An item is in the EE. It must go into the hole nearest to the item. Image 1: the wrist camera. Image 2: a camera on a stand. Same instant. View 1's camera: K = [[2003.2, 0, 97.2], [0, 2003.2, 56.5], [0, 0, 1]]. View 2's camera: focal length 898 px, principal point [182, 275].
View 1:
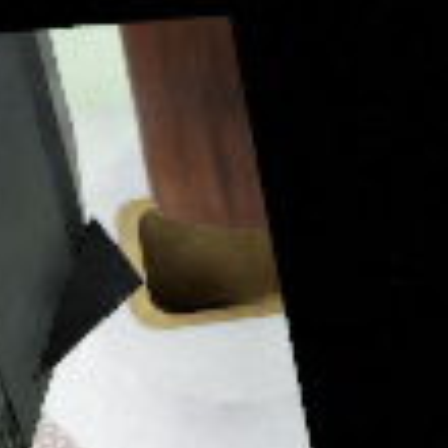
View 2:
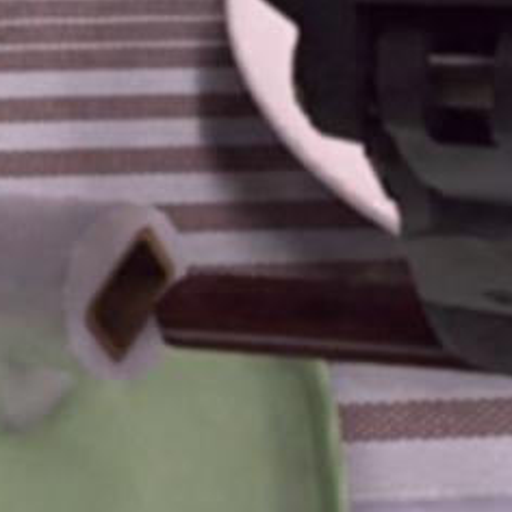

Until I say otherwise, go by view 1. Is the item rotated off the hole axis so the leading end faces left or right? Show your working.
Leading end at [231, 198]
30 mm back along its center line: [210, 58]
If it were straight, that would be at [243, 56]
The difference has a component of 33.0 px left
At about 10.56 px/mm, that's 33.0 / 10.56 = 3.1 mm
Its rear end leans asin(3.1 / 30) = 6° that way, so its leading end points right
Answer: right

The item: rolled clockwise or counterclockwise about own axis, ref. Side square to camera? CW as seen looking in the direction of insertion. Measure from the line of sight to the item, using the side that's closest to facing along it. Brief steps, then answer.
Across its leading end, its midline runs from [170, 191] to [293, 205]
Square to the camera, that would run from [170, 207] to [293, 188]
So it's rolled about 17° clockwise
Answer: clockwise

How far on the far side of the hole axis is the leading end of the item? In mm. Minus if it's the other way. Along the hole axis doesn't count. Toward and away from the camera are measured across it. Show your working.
View 1: leading end at [231, 198], hole at [234, 251]
View 2: leading end at [168, 308], hole at [131, 293]
Let g be the gap along the axis, d the offset away from view 1's camera, and s the offset to the right in view 1
s ≈ -0.7 mm
In view 1 it looks 5.7 mm out along the axis: 0.43 g + 0.91 d = 5.7
In view 2 it looks 7.4 mm out along the axis: 0.77 g + 0.43 d - 0.47 s = 7.4
Solving: g = 7.7 mm, d = 2.6 mm
Answer: 2.6

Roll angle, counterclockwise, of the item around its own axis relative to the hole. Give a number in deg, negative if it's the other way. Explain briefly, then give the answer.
Across its leading end, its midline runs from [170, 191] to [293, 205]
Matched to the hole, that would run from [170, 209] to [293, 187]
So it's rolled about 19° clockwise
Answer: -19
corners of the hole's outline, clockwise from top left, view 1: [134, 210], [313, 187], [336, 293], [152, 318]
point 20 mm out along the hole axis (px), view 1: [241, 168]
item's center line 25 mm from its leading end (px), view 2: [286, 317]
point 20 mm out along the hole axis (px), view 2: [216, 308]
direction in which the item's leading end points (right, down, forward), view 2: [-0.84, -0.05, 0.54]
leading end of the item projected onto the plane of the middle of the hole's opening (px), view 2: [138, 302]
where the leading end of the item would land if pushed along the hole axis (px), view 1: [229, 228]
